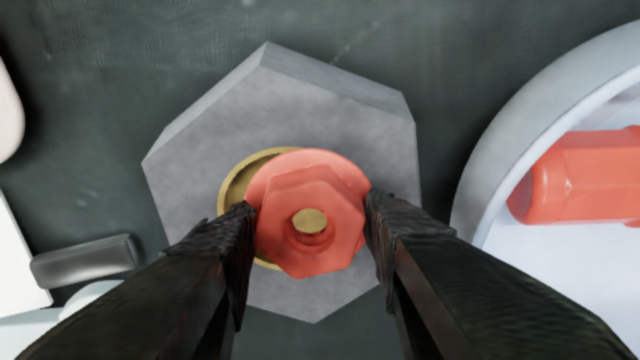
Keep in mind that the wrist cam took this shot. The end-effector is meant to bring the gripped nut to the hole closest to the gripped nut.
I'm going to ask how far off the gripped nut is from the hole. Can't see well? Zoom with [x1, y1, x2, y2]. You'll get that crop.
[170, 30, 470, 330]
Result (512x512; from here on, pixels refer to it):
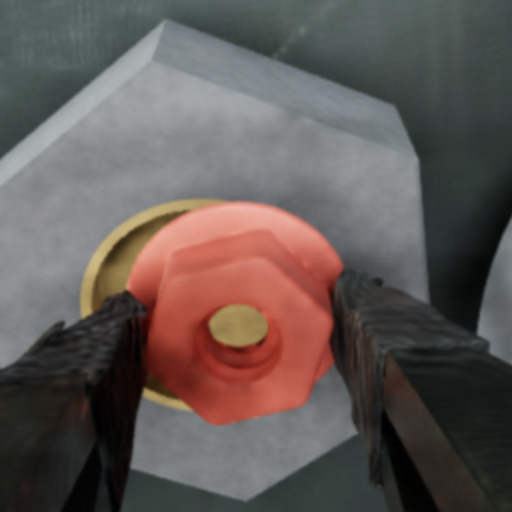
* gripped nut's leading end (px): [238, 307]
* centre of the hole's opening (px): [205, 312]
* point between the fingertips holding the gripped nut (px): [238, 299]
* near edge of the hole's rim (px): [210, 209]
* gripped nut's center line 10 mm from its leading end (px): [238, 336]
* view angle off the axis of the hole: 32°
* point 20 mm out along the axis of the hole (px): [198, 383]
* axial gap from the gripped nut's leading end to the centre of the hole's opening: 1.09 cm
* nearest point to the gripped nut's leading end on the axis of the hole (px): [201, 348]
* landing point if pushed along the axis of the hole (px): [239, 272]
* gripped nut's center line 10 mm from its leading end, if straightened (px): [237, 343]

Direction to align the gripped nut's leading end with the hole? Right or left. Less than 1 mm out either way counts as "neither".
left

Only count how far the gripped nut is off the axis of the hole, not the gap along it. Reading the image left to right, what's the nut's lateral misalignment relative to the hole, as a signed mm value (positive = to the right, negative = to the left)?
+5.4 mm

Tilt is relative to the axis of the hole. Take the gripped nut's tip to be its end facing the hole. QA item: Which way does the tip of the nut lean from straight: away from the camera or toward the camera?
The tip leans 7° away from the camera.

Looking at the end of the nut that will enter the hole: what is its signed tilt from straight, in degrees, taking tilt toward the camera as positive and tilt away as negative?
-7°

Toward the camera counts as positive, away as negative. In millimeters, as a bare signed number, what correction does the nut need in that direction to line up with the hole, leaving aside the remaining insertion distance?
-8.0

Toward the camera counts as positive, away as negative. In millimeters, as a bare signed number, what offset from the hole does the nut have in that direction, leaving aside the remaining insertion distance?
8.0
